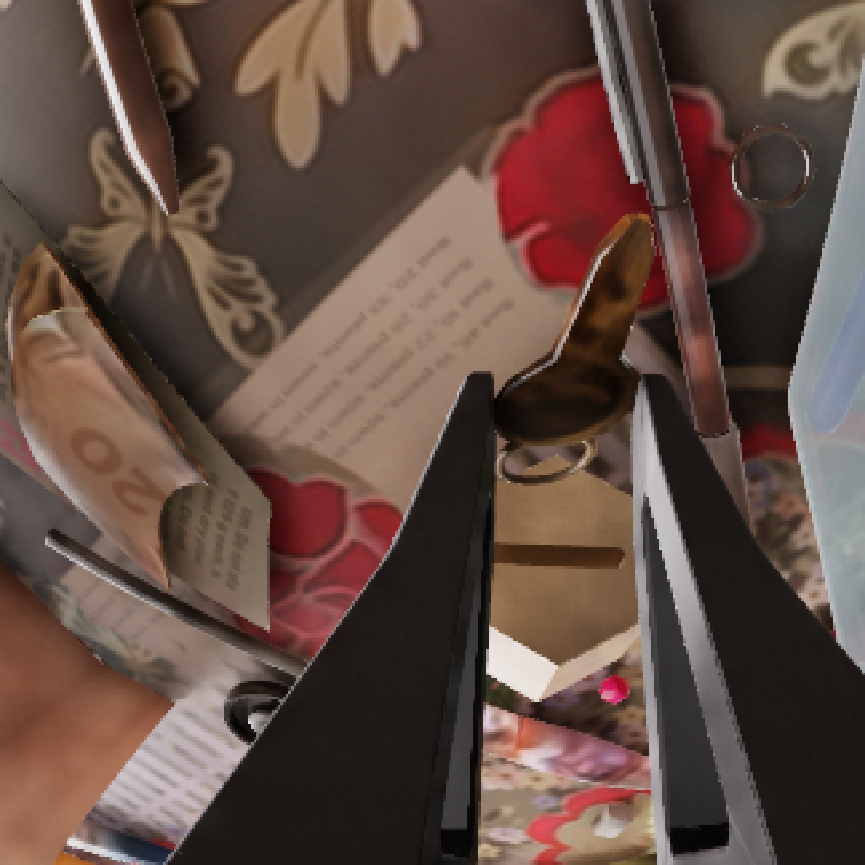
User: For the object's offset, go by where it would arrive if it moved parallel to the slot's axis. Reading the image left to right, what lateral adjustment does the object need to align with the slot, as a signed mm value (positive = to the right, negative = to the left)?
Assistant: +6.2 mm

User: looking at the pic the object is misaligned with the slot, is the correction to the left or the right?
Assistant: to the right

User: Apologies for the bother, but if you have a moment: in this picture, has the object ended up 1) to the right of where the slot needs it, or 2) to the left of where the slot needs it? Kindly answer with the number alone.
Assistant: 2

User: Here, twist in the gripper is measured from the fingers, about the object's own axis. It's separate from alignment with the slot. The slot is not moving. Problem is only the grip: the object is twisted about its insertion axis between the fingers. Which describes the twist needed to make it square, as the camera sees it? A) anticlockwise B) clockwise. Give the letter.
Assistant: B

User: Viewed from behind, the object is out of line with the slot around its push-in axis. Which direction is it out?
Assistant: Counterclockwise

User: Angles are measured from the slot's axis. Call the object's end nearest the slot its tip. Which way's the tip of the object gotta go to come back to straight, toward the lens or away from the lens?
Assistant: Away

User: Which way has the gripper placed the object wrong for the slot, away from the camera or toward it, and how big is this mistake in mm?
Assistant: Away from the camera, 6.8 mm.

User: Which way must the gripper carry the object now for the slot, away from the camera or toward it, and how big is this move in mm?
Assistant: Toward the camera, 6.8 mm.

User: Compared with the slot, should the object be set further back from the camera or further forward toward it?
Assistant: Further forward

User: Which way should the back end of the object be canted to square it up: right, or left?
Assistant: It should be canted left.
